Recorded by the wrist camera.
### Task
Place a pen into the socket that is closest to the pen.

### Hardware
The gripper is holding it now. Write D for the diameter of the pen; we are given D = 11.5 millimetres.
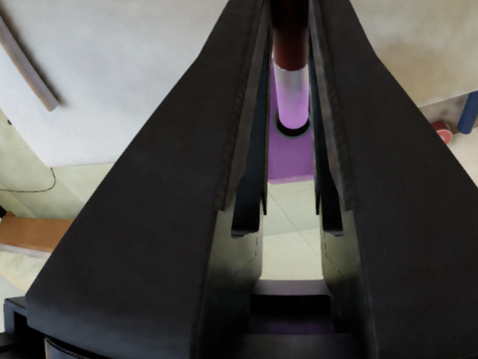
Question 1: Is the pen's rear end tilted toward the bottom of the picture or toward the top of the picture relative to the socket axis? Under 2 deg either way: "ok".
Up
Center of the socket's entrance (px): (292, 119)
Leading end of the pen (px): (293, 116)
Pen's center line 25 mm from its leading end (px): (292, 83)
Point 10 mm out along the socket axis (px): (292, 113)

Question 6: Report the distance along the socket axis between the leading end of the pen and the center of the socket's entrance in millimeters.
Hard to tell from nearly end-on: roughly 0 to 16 mm. A side view would settle it.
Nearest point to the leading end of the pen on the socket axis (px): (292, 116)
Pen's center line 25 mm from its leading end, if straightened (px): (291, 97)
